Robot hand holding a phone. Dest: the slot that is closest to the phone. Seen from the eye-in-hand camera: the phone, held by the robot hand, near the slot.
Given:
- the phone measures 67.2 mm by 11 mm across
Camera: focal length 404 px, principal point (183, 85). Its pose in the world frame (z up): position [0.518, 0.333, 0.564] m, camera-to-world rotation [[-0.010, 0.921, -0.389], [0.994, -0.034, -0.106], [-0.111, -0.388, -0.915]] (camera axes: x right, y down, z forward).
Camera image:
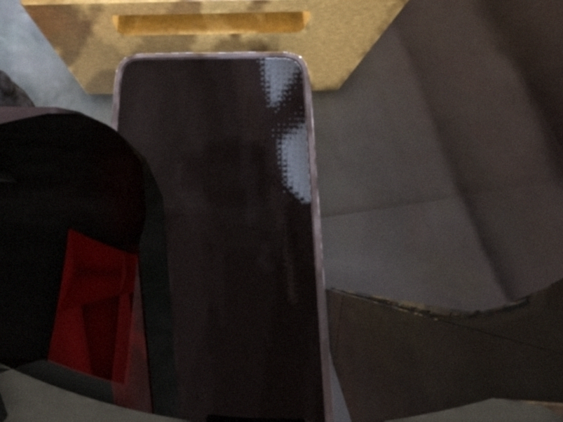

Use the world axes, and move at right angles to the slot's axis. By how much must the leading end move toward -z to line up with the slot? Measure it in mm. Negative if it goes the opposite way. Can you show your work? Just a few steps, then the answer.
Move to the right ≈ 0.0 mm, along [0.00, 1.00, -0.04]
Move further from the camera ≈ -2.0 mm, along [0.00, -0.04, -1.00]
z: 0.0 × -0.04 + -2.0 × -1.0 = 2.0 mm
Final answer: -2.0
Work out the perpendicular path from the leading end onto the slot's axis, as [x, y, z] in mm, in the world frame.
[0.0, 0.0, 2.0]
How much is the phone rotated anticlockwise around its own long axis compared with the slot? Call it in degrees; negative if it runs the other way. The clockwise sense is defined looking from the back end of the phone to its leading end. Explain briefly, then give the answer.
Across its leading end, its midline runs from (128, 57) to (296, 55)
Matched to the slot, that would run from (127, 55) to (295, 57)
So it's rolled about 3° anticlockwise
Final answer: 3
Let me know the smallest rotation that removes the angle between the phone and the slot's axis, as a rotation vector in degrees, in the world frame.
[0, -5, 2]
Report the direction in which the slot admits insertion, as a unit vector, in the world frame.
[-1.00, 0.00, 0.00]
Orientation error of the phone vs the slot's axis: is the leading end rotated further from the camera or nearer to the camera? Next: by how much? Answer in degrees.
5° nearer
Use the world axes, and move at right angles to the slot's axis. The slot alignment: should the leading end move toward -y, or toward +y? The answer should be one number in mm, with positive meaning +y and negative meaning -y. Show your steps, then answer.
Move to the right ≈ 0.0 mm, along [0.00, 1.00, -0.04]
Move further from the camera ≈ -2.0 mm, along [0.00, -0.04, -1.00]
y: 0.0 × 1.0 + -2.0 × -0.04 = 0.1 mm
Final answer: 0.1
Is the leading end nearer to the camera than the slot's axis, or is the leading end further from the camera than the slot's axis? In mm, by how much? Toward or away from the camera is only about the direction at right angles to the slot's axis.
2.0 mm further
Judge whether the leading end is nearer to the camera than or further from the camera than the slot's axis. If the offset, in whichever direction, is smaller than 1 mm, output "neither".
Further
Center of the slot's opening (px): (209, 24)
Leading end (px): (210, 56)
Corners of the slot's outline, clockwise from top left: (110, 15), (311, 11), (302, 32), (118, 35)
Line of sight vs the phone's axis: 68°
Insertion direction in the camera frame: [0.01, -0.92, 0.39]
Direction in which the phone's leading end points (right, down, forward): [0.03, -0.95, 0.31]
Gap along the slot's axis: 12.3 mm
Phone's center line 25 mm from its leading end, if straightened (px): (211, 122)
